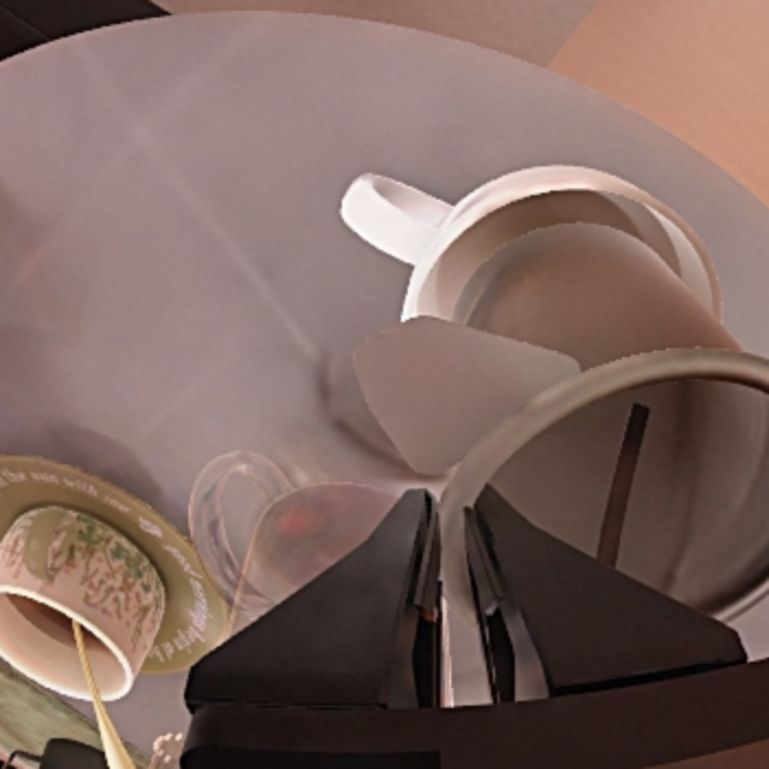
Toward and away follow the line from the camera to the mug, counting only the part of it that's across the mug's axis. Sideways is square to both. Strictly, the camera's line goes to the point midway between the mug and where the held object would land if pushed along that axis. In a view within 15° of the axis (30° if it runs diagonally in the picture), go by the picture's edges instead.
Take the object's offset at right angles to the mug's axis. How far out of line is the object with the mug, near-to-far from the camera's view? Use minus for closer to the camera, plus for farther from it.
-4.3 mm
